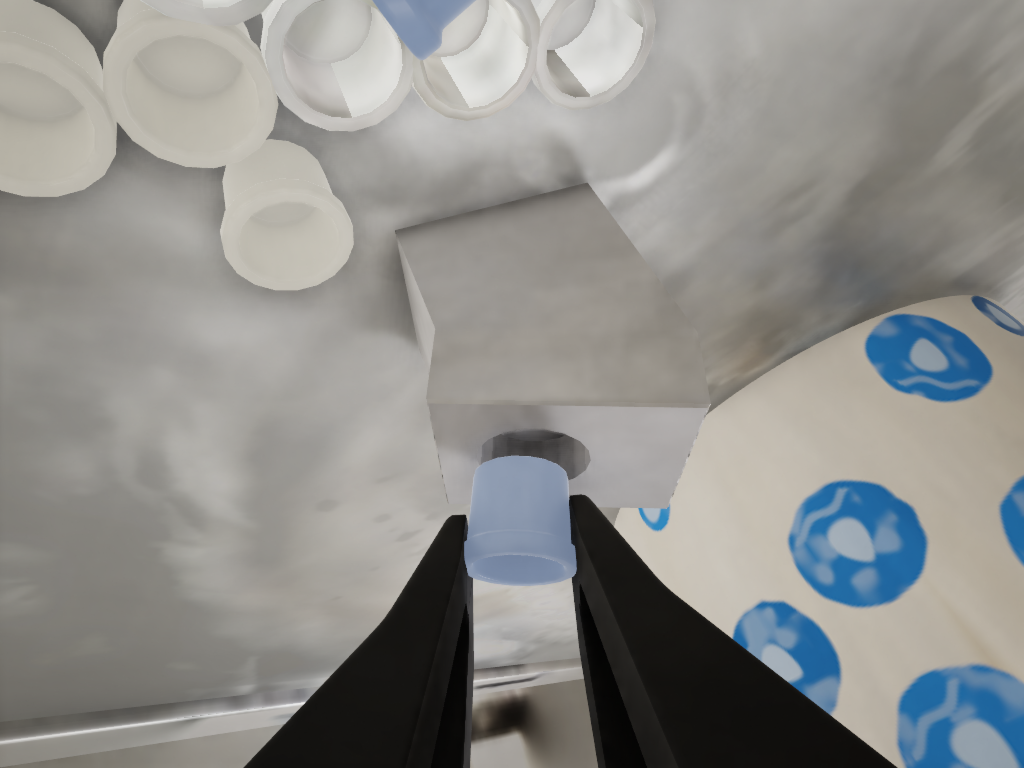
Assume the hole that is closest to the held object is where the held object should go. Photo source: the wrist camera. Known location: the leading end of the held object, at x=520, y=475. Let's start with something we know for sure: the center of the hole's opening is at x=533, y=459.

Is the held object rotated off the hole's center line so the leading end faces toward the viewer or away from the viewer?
toward
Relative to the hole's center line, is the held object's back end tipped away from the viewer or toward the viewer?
away
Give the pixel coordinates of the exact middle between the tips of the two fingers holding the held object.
x=518, y=530
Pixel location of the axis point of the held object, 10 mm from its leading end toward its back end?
x=519, y=529
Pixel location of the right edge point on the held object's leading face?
x=568, y=476
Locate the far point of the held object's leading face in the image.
x=520, y=493
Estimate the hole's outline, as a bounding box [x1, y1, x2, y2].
[476, 429, 590, 485]
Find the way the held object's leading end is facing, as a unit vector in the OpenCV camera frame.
[0.03, -0.84, 0.54]
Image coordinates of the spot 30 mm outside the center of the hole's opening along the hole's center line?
x=531, y=630
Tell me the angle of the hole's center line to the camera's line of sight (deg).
60
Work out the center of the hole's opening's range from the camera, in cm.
11.9 cm
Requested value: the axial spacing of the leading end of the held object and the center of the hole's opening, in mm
3.3
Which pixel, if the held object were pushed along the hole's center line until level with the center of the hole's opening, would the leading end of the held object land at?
x=521, y=459
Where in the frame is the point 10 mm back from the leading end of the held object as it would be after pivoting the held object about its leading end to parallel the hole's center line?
x=519, y=527
